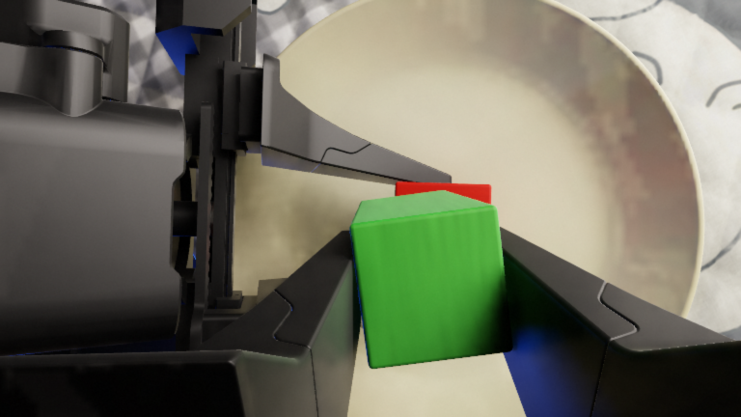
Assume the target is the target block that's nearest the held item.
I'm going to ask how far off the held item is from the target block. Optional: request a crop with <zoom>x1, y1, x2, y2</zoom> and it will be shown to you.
<zoom>250, 120, 510, 380</zoom>
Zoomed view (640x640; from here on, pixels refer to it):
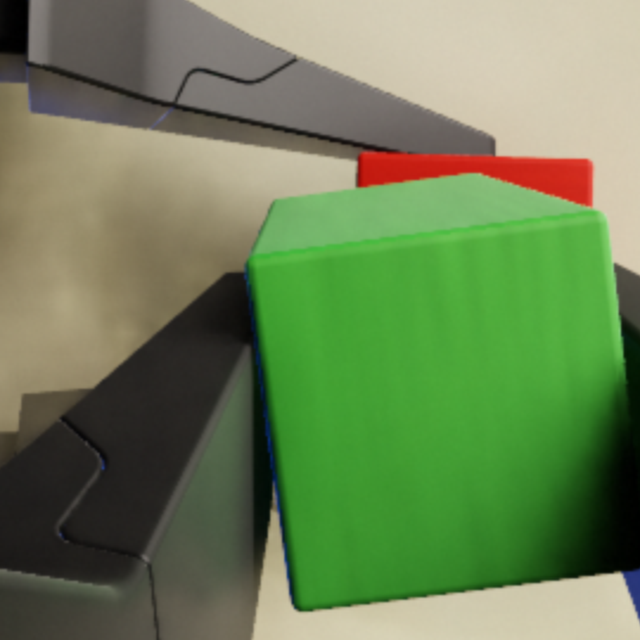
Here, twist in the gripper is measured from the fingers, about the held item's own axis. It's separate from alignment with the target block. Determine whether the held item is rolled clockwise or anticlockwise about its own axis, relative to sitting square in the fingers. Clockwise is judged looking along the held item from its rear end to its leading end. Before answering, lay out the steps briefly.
Across its leading end, its midline runs from [284, 304] to [492, 277]
Square in the fingers, that would run from [283, 293] to [493, 287]
So it's rolled about 6° anticlockwise
Answer: Anticlockwise
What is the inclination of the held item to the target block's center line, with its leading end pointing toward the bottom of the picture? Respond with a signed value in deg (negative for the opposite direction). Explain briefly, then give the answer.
Leading end at [388, 290]
50 mm back along its center line: [425, 368]
If it were straight, that would be at [366, 322]
The difference has a component of 45.7 px toward the bottom of the picture
At about 11.01 px/mm, that's 45.7 / 11.01 = 4.2 mm
Its rear end leans asin(4.2 / 50) = 5° that way, so its leading end points toward the top of the picture
Answer: -5
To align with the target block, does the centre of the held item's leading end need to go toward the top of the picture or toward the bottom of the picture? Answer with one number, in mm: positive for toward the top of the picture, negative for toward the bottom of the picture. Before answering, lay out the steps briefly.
Leading end at [388, 290], target block at [470, 273]
Gap along the axis ≈ 4.4 mm
Pushed straight on, it lands at [389, 288]
Its miss has a component of 15.8 px toward the bottom of the picture
Scale that way ≈ 7.38 px/mm
Offset = 15.8 / 7.38 = 2.1 mm
Answer: 2.1
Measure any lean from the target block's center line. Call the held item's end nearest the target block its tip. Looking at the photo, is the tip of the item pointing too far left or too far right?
It's pointing too far left.
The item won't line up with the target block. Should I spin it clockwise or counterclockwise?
Spin it 9° clockwise.
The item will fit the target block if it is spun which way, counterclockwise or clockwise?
clockwise
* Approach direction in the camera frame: [0.12, 0.00, 0.99]
